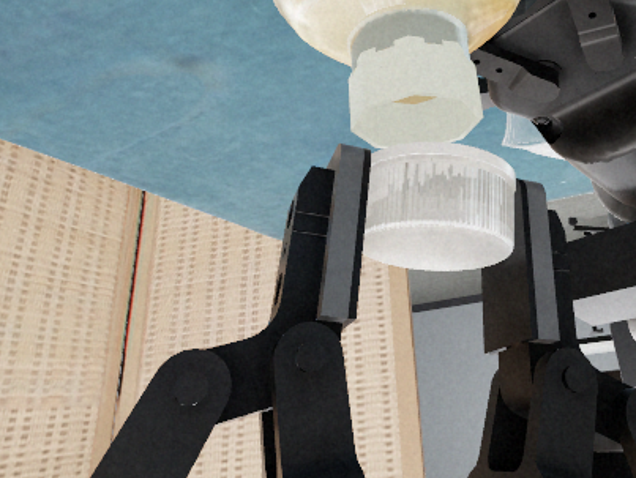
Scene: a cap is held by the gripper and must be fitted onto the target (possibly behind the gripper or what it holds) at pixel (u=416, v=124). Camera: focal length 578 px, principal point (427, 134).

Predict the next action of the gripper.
Tilt the cap's back end 8.1 degrees to the right and 2.9 degrees away from the viewer, pivoting on its leading end. Move the cap 3.3 mm to the left and 4.9 mm toward the viewer. Then guide it straight on.

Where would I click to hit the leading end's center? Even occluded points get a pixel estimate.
(436, 176)

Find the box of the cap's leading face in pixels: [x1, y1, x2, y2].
[358, 140, 515, 205]

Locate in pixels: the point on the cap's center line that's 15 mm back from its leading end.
(433, 238)

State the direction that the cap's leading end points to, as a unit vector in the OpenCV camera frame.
[0.05, -0.88, 0.47]

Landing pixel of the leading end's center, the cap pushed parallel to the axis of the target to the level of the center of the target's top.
(431, 131)
